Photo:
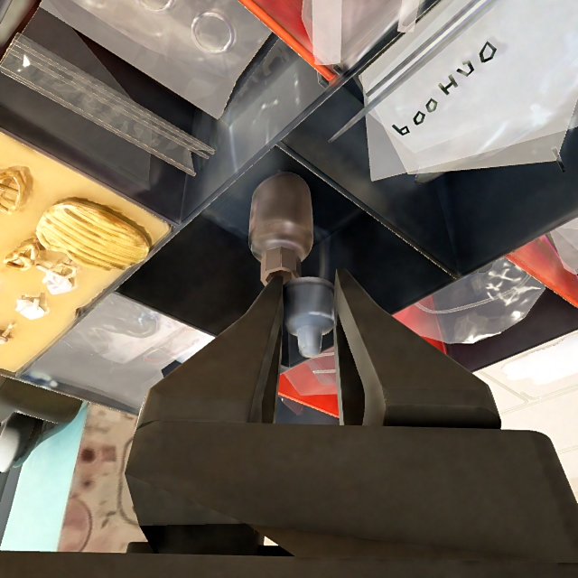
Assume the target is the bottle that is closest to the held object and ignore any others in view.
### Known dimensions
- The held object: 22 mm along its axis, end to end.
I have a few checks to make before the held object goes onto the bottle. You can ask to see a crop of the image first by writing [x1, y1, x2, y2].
[200, 240, 380, 420]
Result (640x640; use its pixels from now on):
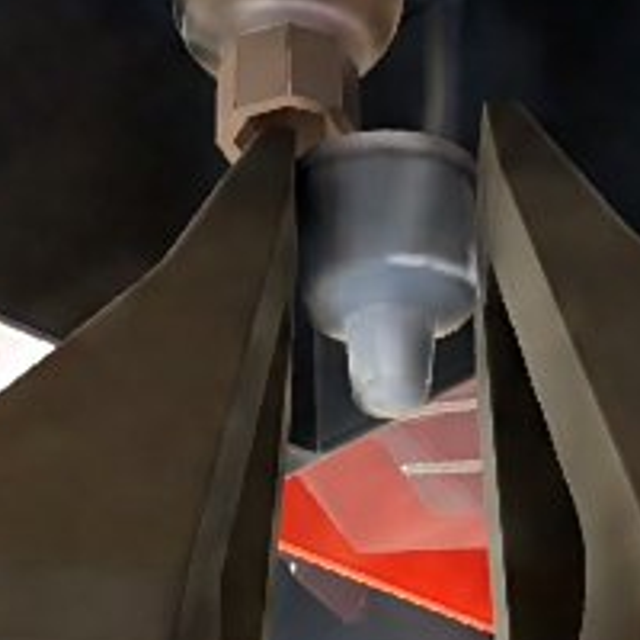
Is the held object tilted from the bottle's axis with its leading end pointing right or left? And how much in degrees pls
1 deg right
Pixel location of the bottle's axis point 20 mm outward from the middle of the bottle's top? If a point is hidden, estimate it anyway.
(291, 331)
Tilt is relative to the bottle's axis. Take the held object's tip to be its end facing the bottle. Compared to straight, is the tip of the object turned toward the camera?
Yes
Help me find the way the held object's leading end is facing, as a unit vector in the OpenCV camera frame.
[-0.01, -0.86, 0.50]
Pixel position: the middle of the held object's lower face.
(382, 176)
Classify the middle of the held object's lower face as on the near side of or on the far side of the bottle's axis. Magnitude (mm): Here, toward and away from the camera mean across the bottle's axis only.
1.4 mm to the far side
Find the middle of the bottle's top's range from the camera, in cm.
16.8 cm
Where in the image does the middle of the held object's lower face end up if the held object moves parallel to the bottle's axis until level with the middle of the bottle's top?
(381, 147)
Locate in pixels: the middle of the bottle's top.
(289, 140)
